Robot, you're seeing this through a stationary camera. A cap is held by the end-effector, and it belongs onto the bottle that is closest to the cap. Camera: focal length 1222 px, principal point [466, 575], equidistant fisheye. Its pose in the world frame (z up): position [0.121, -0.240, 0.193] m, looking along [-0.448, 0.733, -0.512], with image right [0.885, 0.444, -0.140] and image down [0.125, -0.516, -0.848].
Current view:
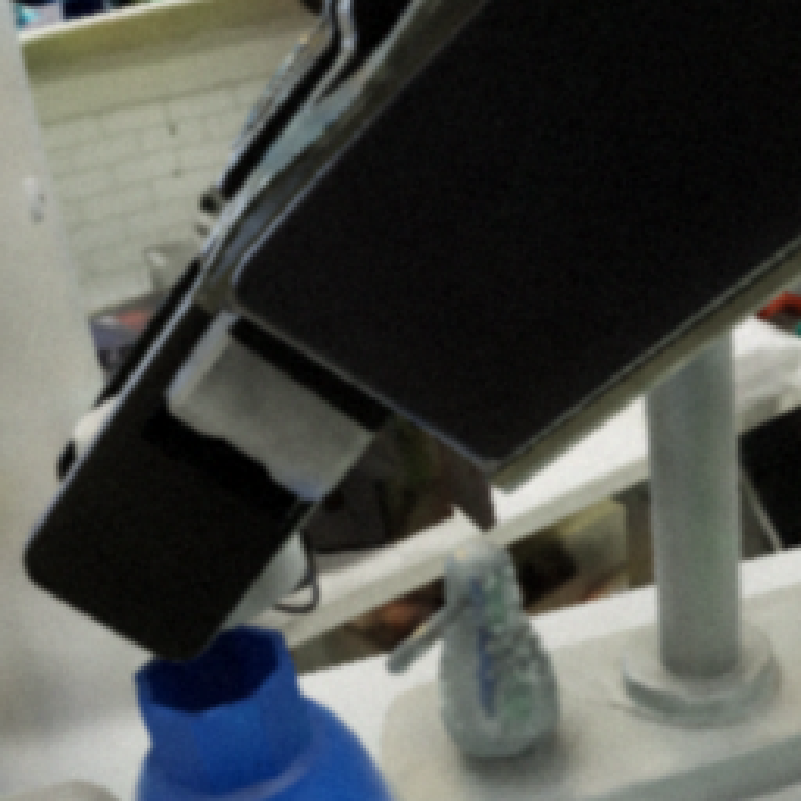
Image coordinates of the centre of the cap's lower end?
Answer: [203, 590]
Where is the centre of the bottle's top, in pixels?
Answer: [212, 668]
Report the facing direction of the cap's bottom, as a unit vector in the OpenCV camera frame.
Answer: [0.15, 0.87, 0.47]
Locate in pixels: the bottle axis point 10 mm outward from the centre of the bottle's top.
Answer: [190, 597]
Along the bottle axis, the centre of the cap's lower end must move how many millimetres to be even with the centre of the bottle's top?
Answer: 7 mm
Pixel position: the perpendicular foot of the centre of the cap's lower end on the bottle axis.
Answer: [197, 619]
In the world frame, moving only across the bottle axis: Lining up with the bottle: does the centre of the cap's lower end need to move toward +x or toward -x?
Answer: +x
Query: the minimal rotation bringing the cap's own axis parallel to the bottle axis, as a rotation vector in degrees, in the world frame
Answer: [2, 2, 0]
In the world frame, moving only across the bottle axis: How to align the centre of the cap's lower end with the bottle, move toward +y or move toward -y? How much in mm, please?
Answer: -y, 6 mm
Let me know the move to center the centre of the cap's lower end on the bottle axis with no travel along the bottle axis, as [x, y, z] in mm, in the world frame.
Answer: [3.3, -5.5, 0.0]
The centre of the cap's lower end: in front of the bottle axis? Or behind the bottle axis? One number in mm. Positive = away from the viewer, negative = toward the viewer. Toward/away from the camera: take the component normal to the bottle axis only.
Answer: 6
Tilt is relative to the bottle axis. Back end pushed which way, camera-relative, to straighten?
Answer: Toward the camera.
